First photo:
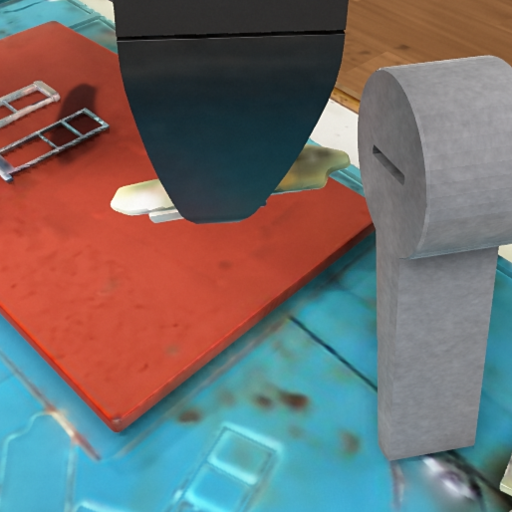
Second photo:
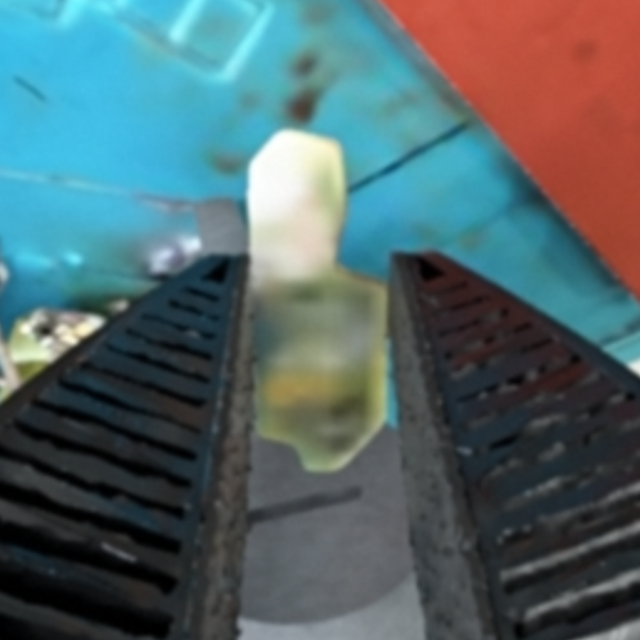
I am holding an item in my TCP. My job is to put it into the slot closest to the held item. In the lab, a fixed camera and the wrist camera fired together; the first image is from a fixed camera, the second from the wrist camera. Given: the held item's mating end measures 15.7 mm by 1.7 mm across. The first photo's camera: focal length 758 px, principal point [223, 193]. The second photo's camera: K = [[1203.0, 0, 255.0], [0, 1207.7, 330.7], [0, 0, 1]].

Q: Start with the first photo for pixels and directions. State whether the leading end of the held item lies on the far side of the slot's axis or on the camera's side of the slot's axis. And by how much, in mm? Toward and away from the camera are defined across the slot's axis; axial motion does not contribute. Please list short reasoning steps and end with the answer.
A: The first photo: leading end at [349, 156], slot at [387, 164]
The second photo: leading end at [329, 469], slot at [298, 505]
Let g be the gap along the axis, d the offset away from the first photo's camera, and s the offset downward in the first photo
s ≈ -2.4 mm
In the first photo it looks 6.8 mm out along the axis: 0.94 g + 0.33 d = 6.8
In the second photo it looks 4.4 mm across the axis (right is positive): 0.88 d - 0.48 s = 4.4
Solving: g = 5.9 mm, d = 3.7 mm
So: far side, 3.7 mm
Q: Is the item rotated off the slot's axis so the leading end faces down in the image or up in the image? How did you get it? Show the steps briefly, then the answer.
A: Leading end at [349, 156]
30 mm back along its center line: [194, 192]
If it were straight, that would be at [192, 177]
The difference has a component of 15.2 px down in the image
At about 5.42 px/mm, that's 15.2 / 5.42 = 2.8 mm
Its tail end leans asin(2.8 / 30) = 5° that way, so its leading end points up in the image
So: up
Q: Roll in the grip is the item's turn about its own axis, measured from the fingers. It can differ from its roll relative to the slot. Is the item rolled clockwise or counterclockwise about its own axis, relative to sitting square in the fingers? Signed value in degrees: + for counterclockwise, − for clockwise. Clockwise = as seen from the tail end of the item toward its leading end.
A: 3
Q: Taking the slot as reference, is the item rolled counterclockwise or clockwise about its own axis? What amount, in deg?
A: clockwise, 8°
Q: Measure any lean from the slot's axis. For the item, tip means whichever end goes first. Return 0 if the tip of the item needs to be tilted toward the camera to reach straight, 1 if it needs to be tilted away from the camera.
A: 1
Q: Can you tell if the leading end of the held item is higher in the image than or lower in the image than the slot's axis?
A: higher
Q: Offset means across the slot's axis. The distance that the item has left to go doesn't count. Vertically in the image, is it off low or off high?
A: High
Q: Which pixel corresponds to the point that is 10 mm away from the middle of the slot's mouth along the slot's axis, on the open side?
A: [335, 171]
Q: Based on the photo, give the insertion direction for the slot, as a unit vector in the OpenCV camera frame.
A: [0.98, -0.13, 0.12]
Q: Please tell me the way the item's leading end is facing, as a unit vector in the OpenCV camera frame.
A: [0.97, -0.22, 0.08]
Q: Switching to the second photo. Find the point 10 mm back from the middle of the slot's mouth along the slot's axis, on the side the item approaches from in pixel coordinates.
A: [289, 451]
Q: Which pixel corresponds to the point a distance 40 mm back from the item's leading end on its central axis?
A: [282, 179]
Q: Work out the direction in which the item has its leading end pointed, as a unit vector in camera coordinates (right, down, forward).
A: [0.15, 0.80, 0.58]
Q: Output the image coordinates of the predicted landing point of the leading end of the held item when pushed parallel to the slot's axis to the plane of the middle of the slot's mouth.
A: [333, 501]
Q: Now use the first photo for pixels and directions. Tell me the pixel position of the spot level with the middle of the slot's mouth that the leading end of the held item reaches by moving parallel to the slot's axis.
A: [379, 152]
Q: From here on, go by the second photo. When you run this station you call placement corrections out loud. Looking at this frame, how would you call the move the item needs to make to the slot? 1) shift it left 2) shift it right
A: 1
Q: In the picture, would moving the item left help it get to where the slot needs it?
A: Yes
